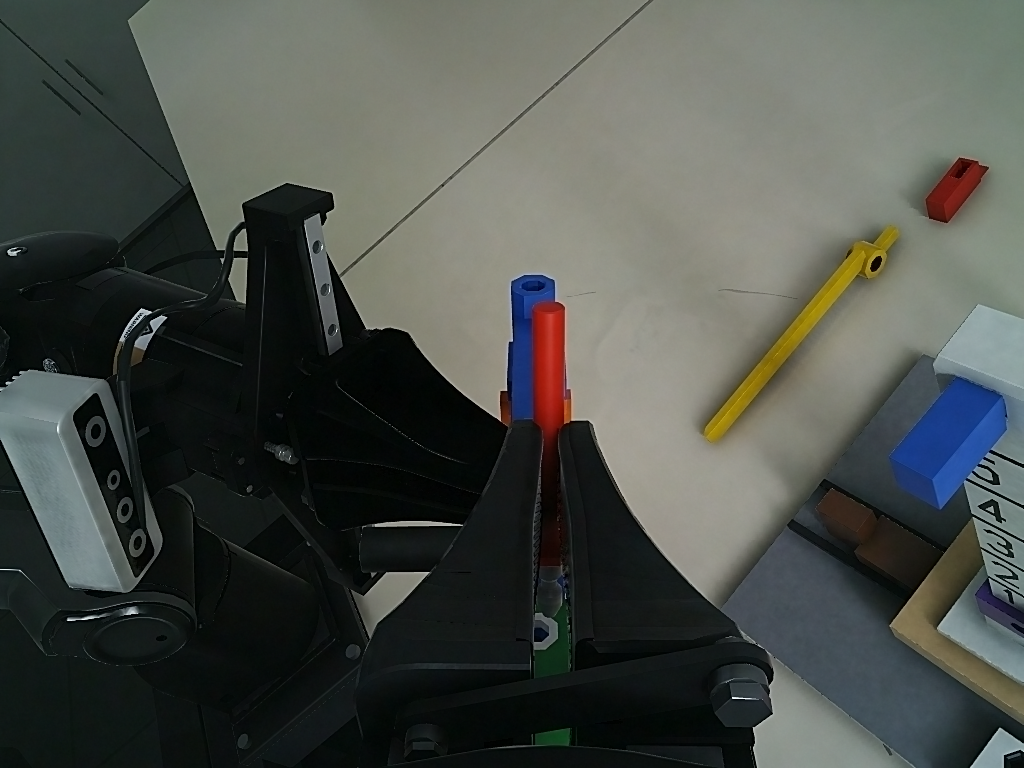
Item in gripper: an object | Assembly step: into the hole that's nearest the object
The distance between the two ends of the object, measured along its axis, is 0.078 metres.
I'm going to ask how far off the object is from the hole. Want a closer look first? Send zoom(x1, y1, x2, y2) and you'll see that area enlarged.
zoom(450, 530, 640, 720)
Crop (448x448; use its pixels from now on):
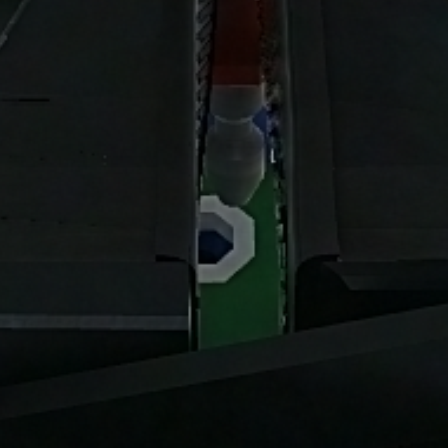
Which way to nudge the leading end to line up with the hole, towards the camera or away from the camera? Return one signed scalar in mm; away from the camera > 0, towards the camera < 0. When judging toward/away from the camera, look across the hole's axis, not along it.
4.2
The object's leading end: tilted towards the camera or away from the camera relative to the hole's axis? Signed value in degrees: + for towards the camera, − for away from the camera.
9
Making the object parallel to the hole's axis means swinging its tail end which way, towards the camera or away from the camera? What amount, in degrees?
9° towards
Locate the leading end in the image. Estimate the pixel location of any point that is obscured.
[234, 197]
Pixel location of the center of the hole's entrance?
[202, 238]
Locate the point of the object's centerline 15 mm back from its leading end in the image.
[233, 79]
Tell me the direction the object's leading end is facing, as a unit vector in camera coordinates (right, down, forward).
[0.02, 0.89, 0.46]
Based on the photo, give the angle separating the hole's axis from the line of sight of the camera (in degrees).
37
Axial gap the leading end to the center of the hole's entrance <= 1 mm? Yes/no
no
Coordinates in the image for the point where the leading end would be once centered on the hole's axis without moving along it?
[200, 164]
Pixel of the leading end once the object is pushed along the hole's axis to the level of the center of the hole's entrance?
[234, 272]
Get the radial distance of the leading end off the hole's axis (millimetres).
5.4
